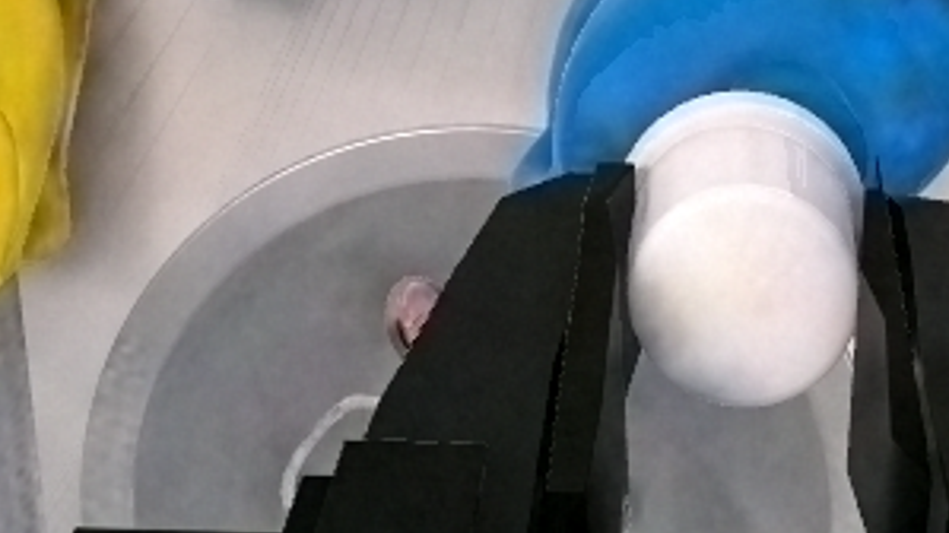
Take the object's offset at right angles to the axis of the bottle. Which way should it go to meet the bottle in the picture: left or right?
Right
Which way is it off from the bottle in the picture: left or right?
Left
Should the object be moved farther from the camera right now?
No
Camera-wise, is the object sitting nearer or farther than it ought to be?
farther
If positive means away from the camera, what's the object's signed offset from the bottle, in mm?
+4 mm
